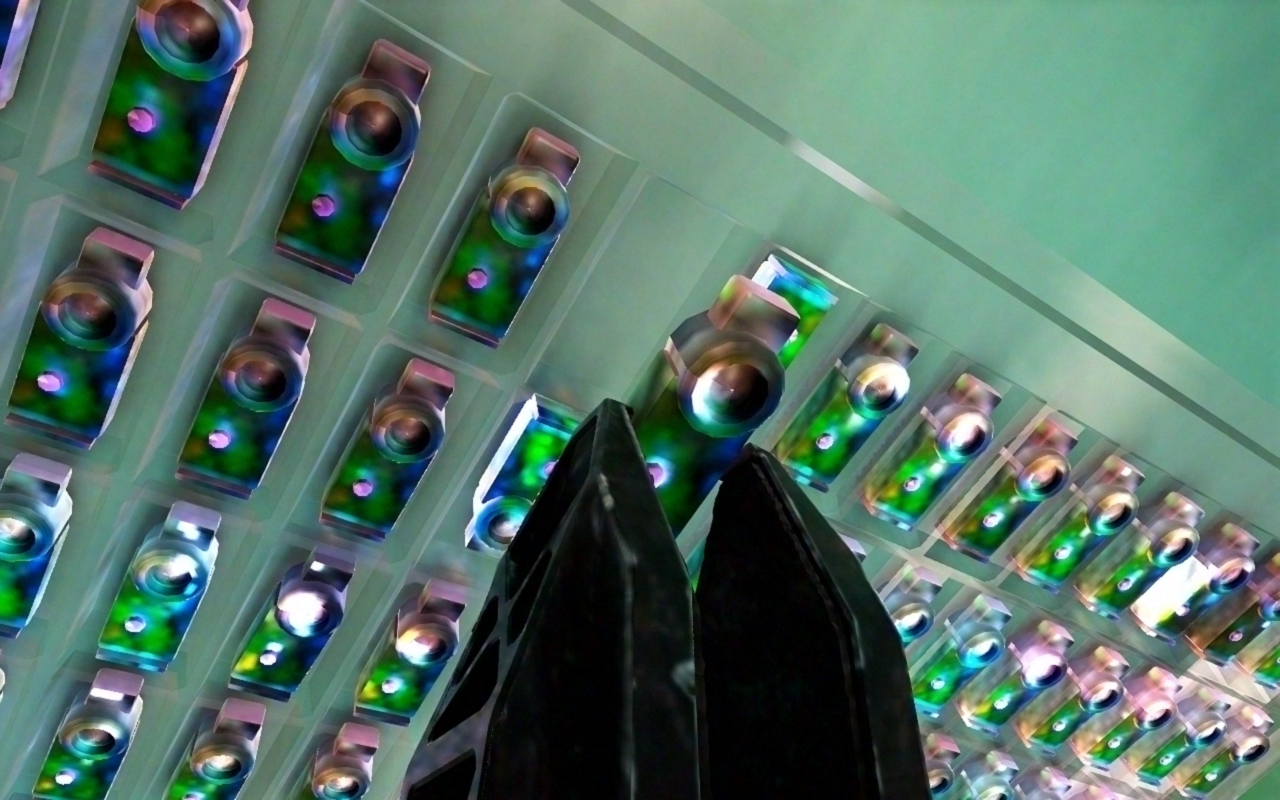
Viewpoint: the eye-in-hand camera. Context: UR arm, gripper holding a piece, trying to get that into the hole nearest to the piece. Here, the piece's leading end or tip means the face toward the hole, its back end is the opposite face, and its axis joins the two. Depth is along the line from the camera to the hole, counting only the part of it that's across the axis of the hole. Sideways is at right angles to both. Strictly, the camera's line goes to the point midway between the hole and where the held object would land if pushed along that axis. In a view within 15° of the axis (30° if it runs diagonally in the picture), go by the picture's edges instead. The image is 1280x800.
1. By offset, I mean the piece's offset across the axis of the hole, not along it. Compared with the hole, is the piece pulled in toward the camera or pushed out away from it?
Pulled in
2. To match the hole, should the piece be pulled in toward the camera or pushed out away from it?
Pushed out
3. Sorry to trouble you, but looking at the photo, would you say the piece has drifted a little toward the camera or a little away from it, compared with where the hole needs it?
toward
